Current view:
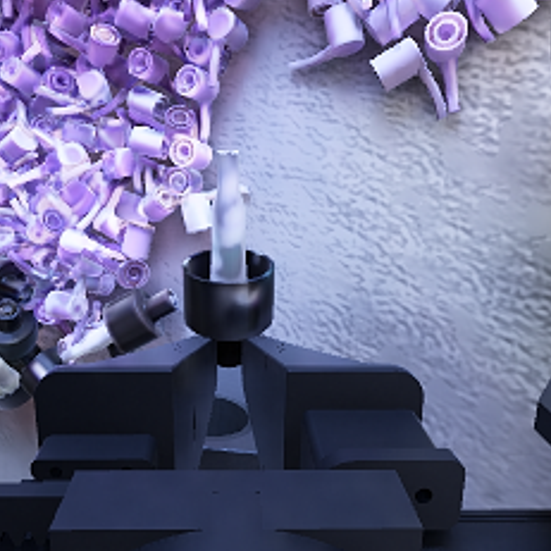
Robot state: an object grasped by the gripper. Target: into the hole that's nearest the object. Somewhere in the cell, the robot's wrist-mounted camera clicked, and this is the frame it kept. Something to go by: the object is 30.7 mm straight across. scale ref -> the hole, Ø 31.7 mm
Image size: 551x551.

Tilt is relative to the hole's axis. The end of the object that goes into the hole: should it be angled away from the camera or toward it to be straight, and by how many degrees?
Toward the camera, 14°

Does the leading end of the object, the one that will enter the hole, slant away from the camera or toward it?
away

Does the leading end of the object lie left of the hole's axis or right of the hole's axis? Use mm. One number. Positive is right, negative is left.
5

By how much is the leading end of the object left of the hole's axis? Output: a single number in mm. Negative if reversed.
-5

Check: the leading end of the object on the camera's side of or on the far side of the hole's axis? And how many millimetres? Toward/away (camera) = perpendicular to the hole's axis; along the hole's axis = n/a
Camera's side, 16 mm

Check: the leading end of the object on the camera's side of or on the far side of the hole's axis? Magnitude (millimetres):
Camera's side, 16 mm

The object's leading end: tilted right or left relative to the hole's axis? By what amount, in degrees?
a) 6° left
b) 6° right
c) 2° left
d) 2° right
b

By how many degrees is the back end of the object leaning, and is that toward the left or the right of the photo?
6°, toward the left.

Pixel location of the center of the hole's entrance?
(209, 414)

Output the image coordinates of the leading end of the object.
(228, 356)

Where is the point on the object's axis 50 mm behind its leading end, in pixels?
(228, 221)

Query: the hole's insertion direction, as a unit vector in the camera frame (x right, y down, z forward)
[-0.11, 0.99, 0.06]

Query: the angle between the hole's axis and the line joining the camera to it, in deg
63°

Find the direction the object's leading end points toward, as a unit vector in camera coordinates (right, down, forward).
[0.00, 0.96, 0.29]

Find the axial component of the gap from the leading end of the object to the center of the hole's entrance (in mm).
30 mm

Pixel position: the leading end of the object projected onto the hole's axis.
(217, 339)

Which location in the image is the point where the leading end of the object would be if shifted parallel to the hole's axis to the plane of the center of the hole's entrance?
(219, 438)
